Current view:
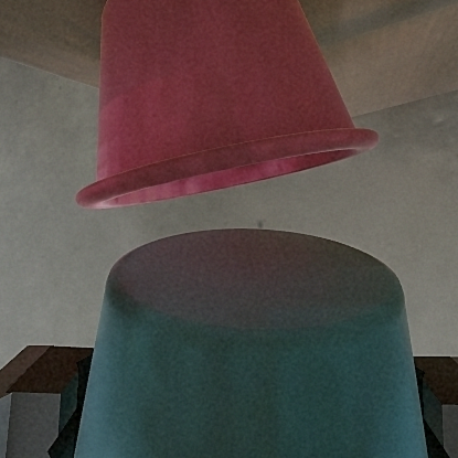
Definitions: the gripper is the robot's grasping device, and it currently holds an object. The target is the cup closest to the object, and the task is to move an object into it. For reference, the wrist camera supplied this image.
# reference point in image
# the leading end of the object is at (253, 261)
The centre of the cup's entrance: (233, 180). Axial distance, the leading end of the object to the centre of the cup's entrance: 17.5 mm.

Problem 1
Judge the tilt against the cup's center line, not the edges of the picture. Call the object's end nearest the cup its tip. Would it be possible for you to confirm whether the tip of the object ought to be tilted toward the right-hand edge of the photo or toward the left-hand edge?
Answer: It ought to be tilted toward the left-hand edge.
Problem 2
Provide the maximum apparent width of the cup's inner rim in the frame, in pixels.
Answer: 257 px
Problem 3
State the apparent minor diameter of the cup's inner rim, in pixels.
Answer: 17 px
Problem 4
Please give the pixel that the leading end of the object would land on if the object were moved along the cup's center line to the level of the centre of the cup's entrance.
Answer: (236, 176)
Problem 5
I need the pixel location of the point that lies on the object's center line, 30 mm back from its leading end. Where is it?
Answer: (249, 417)
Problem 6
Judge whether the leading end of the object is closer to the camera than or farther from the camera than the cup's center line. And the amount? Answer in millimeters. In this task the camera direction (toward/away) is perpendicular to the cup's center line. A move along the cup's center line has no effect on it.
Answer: Hard to tell from this view: probably between 15 mm closer and 3 mm farther. I'd look again from closer, or from another side.
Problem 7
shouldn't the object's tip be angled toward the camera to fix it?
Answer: no
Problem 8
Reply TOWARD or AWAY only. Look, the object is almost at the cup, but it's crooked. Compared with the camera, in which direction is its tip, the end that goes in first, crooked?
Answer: TOWARD
